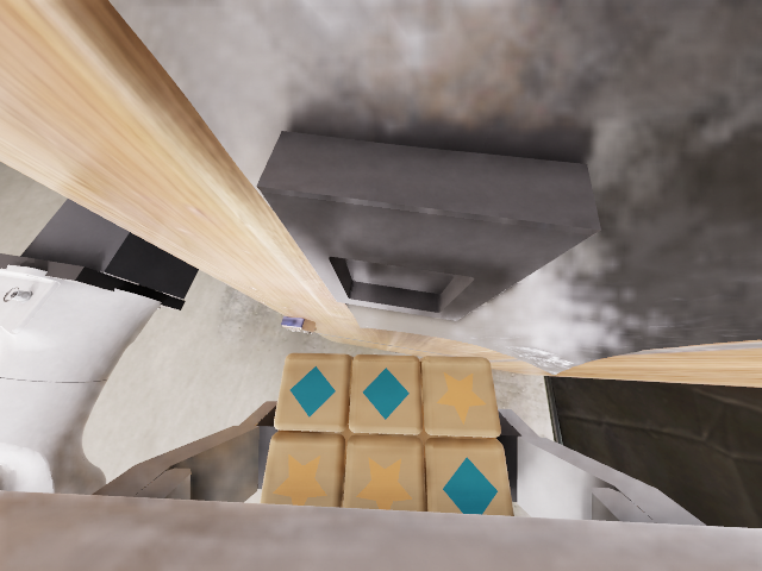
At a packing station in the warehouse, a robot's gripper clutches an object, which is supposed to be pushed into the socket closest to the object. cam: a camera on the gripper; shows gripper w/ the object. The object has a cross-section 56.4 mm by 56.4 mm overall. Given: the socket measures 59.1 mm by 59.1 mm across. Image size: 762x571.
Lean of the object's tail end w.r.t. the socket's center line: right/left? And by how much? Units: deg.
8° right
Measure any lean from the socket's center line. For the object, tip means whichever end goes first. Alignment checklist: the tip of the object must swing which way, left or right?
right
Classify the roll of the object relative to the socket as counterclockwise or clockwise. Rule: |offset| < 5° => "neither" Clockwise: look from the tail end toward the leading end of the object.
neither
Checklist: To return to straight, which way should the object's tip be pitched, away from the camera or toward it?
The tip should be pitched 2° toward the camera.
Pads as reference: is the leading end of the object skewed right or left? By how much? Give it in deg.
0°
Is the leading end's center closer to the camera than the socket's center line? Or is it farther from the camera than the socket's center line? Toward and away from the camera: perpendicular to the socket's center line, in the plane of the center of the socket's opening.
closer
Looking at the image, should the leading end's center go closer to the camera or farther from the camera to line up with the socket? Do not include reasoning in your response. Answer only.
farther
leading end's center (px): [386, 360]
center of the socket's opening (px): [395, 290]
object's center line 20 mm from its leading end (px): [385, 419]
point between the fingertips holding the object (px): [385, 422]
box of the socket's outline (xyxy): [327, 255, 476, 313]
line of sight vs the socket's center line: 71°
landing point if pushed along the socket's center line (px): [398, 277]
